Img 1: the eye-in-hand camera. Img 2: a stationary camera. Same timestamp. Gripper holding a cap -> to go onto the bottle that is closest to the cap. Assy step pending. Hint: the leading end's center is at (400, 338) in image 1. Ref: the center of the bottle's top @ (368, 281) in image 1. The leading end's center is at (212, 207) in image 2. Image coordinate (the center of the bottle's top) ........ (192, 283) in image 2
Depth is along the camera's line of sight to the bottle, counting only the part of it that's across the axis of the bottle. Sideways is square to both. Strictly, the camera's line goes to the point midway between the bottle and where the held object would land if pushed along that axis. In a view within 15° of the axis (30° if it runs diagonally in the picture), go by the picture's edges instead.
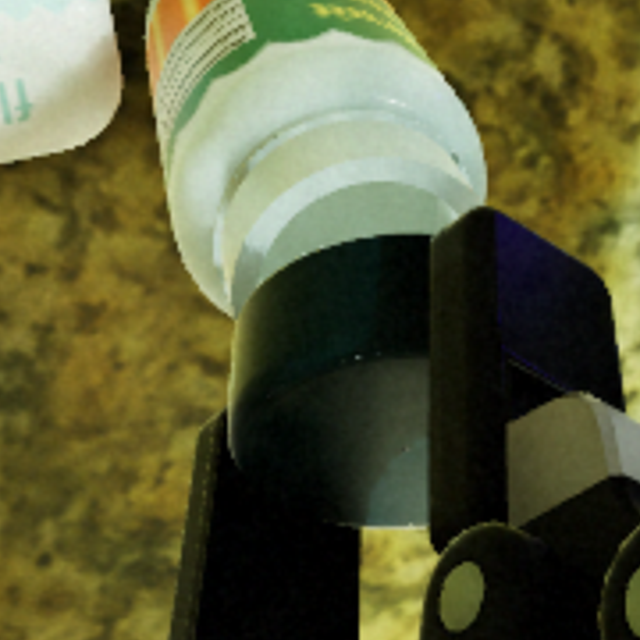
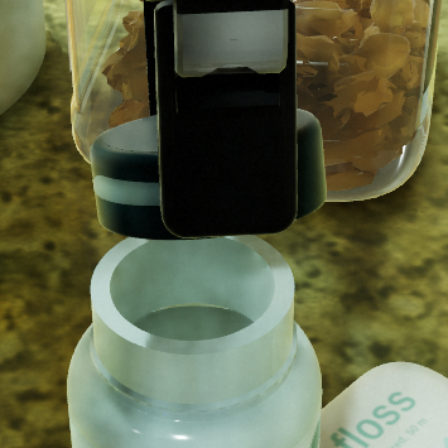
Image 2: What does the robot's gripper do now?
Swing the cap's tail end 6 degrees right and 23 degrees toward the camera, pivoting on its leading end. Move the cap 3.7 mm left and 2.9 mm away from the camera. Then slide it straight on.
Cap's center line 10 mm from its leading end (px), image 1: (404, 412)
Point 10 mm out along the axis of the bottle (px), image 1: (386, 322)
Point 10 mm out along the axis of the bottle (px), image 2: (191, 242)
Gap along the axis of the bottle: 20.5 mm
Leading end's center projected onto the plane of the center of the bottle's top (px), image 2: (212, 294)
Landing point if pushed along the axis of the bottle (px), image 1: (362, 253)
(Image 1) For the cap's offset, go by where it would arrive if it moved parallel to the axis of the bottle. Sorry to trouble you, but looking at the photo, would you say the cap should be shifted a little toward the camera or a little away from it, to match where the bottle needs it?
away
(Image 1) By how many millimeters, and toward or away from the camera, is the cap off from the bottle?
4.7 mm toward the camera.
